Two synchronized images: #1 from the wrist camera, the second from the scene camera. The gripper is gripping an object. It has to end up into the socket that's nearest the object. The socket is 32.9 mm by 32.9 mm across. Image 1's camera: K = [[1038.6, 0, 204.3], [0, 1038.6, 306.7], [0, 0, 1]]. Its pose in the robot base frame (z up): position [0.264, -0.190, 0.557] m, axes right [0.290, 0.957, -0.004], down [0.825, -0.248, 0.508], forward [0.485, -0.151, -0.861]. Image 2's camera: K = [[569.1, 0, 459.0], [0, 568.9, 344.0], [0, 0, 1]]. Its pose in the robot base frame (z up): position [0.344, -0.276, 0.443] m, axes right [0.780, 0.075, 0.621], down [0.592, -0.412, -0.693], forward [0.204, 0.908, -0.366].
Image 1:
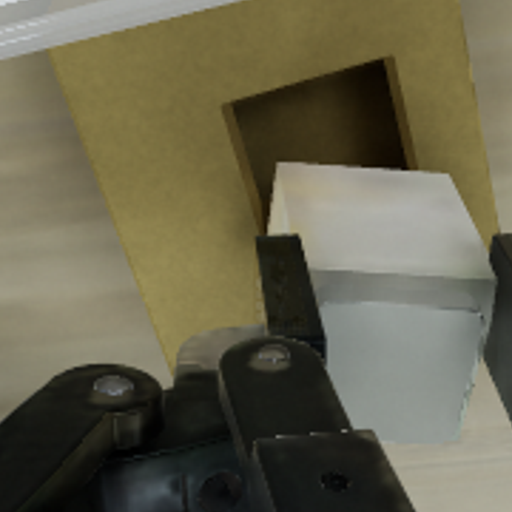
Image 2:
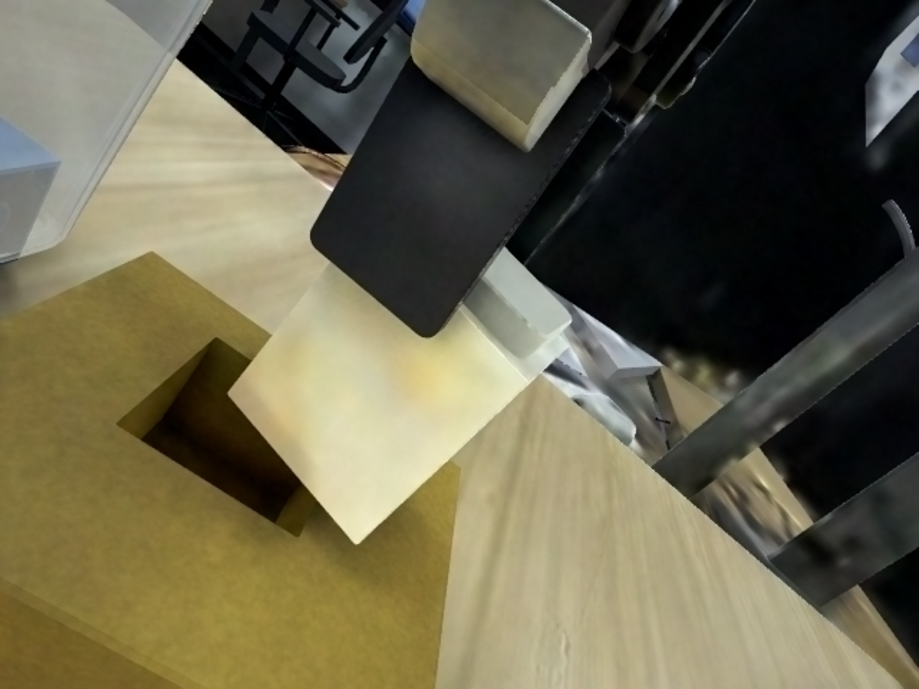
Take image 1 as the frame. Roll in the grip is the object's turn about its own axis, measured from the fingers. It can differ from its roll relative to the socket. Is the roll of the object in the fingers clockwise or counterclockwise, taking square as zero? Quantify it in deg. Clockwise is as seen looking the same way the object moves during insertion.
6° clockwise
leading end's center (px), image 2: (342, 437)
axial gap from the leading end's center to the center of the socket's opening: 8.8 mm
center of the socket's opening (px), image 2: (252, 426)
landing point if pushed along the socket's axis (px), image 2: (317, 467)
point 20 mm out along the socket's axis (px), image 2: (310, 350)
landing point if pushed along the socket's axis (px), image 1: (344, 223)
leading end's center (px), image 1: (349, 243)
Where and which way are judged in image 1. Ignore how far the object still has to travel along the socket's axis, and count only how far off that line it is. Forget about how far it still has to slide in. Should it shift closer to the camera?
Yes
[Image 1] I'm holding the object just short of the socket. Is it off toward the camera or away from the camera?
It's off away from the camera.
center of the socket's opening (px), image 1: (326, 160)
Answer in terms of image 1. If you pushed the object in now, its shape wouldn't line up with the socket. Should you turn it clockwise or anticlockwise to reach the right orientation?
Turn it anticlockwise.
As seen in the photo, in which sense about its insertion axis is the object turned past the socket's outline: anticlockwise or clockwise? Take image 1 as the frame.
clockwise
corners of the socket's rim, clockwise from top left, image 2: (114, 424), (216, 336), (349, 427), (298, 538)
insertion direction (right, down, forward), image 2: [-0.62, 0.69, 0.37]
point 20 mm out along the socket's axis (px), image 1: (337, 204)
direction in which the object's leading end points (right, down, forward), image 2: [-0.65, 0.68, 0.35]
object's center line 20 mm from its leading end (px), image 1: (365, 298)
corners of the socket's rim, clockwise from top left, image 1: (219, 104), (393, 54), (427, 212), (265, 255)
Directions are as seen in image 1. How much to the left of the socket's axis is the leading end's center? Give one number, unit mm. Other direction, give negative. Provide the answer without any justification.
-0.4
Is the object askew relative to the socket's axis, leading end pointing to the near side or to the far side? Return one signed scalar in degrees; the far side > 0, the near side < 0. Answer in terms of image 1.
-2
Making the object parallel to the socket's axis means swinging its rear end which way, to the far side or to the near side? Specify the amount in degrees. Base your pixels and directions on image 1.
2° to the near side
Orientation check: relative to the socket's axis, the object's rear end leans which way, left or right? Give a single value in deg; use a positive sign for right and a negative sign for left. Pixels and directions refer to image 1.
1
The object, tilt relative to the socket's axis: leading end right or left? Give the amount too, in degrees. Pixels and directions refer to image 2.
2° left
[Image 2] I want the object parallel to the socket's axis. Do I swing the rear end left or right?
left
